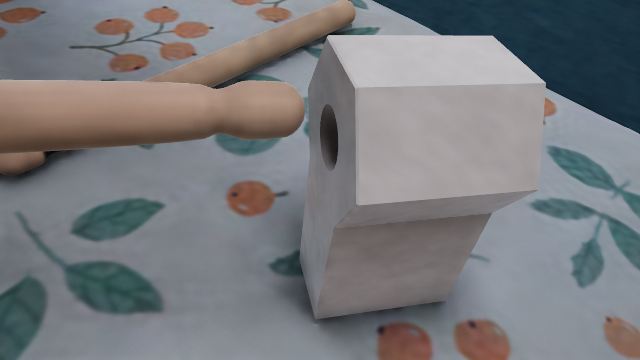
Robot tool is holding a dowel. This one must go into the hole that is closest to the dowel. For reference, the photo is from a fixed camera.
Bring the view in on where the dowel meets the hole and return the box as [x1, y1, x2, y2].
[70, 0, 410, 340]
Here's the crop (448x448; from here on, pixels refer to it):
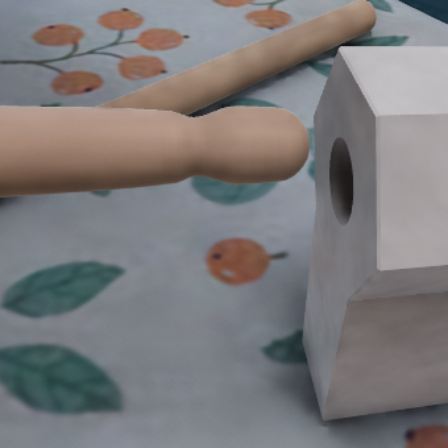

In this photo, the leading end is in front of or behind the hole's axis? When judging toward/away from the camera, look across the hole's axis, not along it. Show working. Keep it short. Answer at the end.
Leading end at (309, 143), hole at (340, 181)
Gap along the axis ≈ 7.7 mm
Pushed straight in, it lands at (346, 142)
Its miss has a component of 7.3 px toward the viewer
Scale that way ≈ 1.3 px/mm
Offset = 7.3 / 1.3 = 5.6 mm
Answer: In front

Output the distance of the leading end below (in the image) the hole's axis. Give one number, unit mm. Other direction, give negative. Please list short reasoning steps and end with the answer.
Leading end at (309, 143), hole at (340, 181)
Gap along the axis ≈ 7.7 mm
Pushed straight in, it lands at (346, 142)
Its miss has a component of 38.5 px toward the top of the picture
Scale that way ≈ 4.8 px/mm
Offset = 38.5 / 4.8 = 8.0 mm
Answer: -8.0

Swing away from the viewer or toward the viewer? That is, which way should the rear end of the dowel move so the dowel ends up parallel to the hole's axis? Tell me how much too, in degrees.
Away, 2°

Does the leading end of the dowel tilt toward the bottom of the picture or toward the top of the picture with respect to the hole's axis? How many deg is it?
0°

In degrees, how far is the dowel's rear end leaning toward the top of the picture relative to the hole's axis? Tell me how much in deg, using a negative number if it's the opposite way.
0
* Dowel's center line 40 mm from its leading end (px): (99, 149)
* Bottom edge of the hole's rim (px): (342, 225)
